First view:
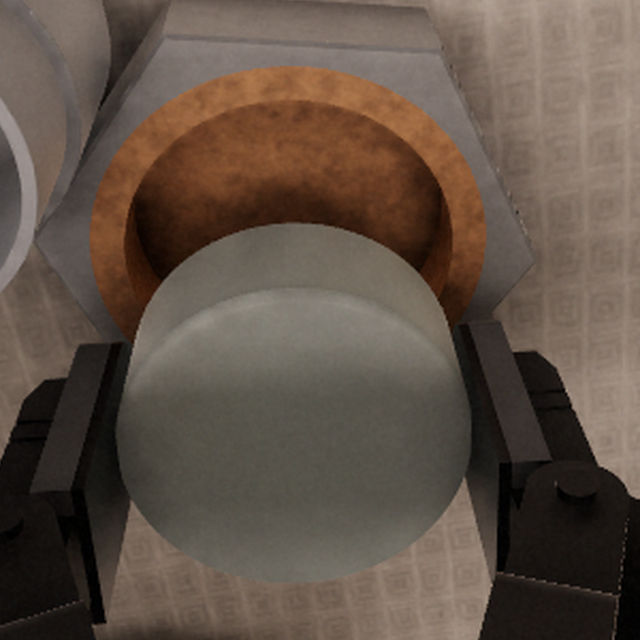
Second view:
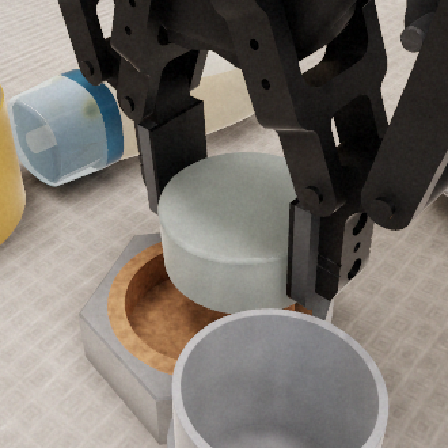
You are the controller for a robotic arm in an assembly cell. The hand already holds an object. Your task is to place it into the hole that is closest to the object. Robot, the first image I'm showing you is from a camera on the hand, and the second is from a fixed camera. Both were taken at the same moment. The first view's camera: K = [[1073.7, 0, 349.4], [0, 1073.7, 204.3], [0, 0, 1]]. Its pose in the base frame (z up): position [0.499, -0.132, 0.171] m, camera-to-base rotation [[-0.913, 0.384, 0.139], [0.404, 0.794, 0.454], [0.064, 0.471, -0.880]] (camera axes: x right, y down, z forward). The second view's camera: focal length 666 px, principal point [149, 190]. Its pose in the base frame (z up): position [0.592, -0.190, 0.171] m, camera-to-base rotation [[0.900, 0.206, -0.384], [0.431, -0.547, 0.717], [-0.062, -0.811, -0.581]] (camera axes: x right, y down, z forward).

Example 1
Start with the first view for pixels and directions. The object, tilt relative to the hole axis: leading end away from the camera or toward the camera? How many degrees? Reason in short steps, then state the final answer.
If it were straight, the object would be seen about 37° from end-on
It's seen about 33° from end-on
Its back end leans 37 - 33 = 4° toward the camera, so its leading end points away from the camera
=> Away, 4°
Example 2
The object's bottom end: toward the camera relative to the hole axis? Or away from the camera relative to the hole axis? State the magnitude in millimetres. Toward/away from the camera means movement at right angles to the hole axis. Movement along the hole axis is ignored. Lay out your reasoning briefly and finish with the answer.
The first view: leading end at [294, 365], hole at [290, 251]
The second view: leading end at [244, 253], hole at [208, 297]
Let g be the gap along the axis, d the offset away from the first view's camera, and s the offset to the right in the first view
s ≈ 0.1 mm
In the first view it looks 18.4 mm out along the axis: 0.51 g + 0.86 d = 18.4
In the second view it looks 11.8 mm across the axis (right is positive): 0.72 d - 0.7 s = 11.8
Solving: g = 8.3 mm, d = 16.5 mm
=> Away, 16.5 mm
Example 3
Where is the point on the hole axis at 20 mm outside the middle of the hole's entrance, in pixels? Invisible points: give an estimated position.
[292, 321]
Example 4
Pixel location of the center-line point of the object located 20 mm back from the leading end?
[295, 440]
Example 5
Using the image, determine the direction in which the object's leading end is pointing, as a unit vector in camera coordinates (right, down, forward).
[-0.06, -0.41, 0.91]
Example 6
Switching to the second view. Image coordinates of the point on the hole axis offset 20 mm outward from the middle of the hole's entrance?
[207, 249]
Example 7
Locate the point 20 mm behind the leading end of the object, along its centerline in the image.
[243, 205]
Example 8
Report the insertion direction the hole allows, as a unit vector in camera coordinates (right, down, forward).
[0.06, 0.81, 0.58]
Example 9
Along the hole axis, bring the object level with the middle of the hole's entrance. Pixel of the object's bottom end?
[244, 272]
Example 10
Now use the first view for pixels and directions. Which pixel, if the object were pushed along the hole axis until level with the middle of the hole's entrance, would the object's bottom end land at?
[293, 335]
